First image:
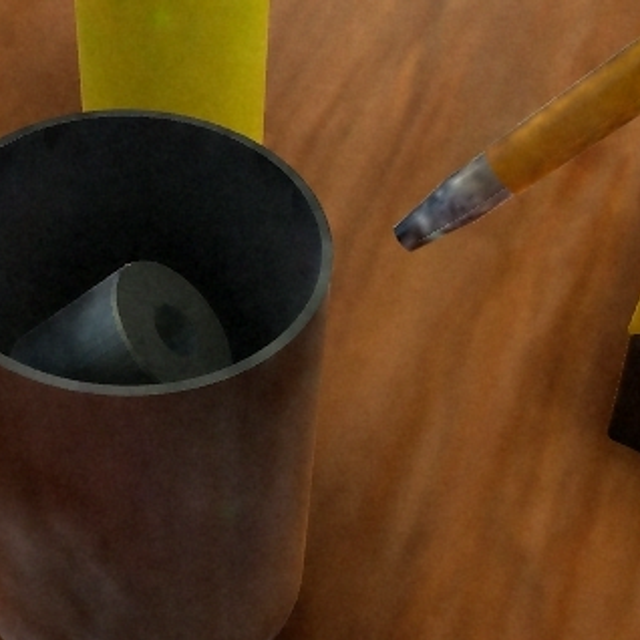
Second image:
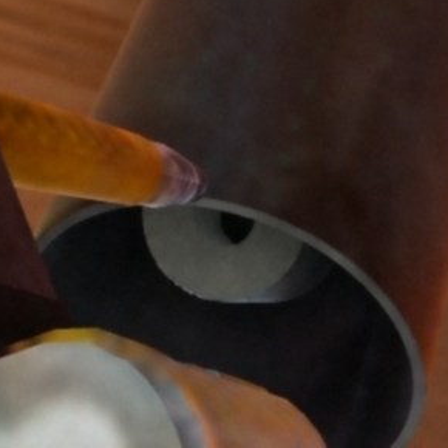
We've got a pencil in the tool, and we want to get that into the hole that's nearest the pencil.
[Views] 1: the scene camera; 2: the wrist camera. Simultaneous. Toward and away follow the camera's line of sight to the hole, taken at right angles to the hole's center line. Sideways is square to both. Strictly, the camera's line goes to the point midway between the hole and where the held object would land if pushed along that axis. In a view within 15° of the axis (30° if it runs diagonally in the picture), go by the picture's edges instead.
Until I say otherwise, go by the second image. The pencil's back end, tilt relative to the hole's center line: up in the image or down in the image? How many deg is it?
up, 1°
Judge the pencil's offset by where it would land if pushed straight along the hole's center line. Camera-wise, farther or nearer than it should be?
Nearer
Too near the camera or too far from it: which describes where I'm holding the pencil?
Too near the camera.
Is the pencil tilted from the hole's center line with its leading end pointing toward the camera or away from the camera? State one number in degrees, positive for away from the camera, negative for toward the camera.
-5
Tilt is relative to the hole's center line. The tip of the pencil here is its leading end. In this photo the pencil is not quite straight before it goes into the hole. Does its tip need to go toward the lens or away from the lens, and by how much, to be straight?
Away from the lens, 5°
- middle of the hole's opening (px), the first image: [176, 330]
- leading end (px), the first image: [403, 239]
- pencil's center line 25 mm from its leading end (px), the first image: [600, 103]
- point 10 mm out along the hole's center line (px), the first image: [239, 289]
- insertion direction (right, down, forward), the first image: [-0.80, 0.43, 0.43]
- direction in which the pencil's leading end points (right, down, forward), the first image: [-0.80, 0.49, 0.35]
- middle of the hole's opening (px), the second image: [223, 213]
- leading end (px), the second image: [190, 183]
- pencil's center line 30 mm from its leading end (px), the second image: [34, 147]
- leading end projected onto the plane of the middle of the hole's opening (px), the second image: [281, 203]
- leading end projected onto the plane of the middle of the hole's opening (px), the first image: [184, 377]
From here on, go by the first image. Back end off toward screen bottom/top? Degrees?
Toward screen top, 2°
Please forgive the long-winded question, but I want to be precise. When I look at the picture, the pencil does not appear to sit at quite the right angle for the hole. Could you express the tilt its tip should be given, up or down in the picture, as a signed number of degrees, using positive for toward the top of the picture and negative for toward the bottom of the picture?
+2°
